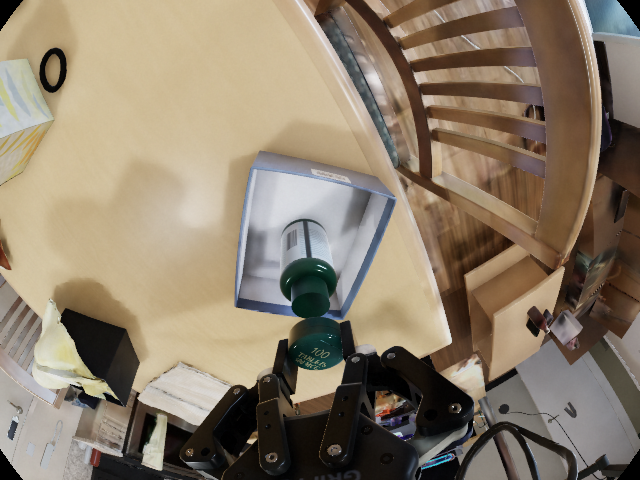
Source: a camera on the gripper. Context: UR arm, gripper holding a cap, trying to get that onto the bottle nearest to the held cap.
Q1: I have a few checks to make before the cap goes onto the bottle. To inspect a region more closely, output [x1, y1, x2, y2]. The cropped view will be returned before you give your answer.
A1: [260, 250, 380, 370]
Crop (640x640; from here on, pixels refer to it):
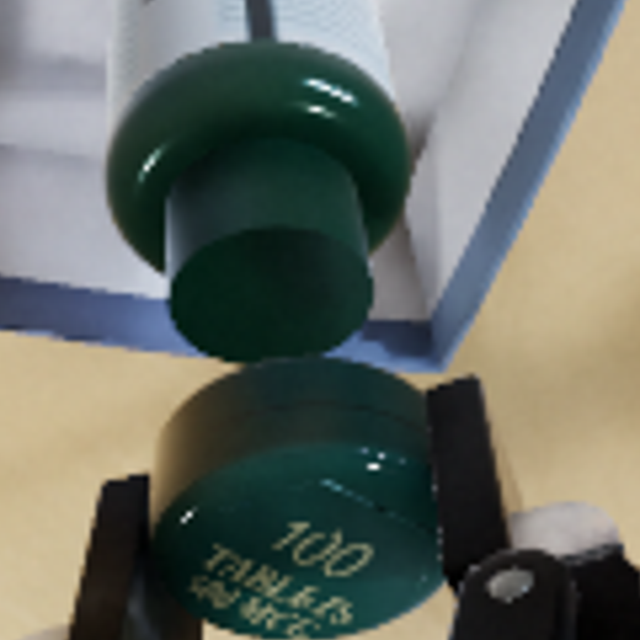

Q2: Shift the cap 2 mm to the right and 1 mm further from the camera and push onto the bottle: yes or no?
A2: No. That move goes the wrong way. Tilt the cap's rear end 5° further from the camera, pivoting on its leading end. Shift the cap 2 mm to the left and 1 mm further from the camera. Then slide it straight on.
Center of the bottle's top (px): (271, 300)
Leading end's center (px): (300, 457)
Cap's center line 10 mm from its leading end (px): (306, 514)
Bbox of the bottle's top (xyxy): [167, 226, 374, 367]
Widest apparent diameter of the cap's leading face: 296 px
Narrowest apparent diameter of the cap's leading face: 194 px
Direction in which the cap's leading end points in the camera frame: [-0.09, -0.46, 0.89]
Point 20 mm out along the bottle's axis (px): (282, 404)
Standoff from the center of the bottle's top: 30 mm
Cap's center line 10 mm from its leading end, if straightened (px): (307, 518)
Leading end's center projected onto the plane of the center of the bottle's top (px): (281, 295)
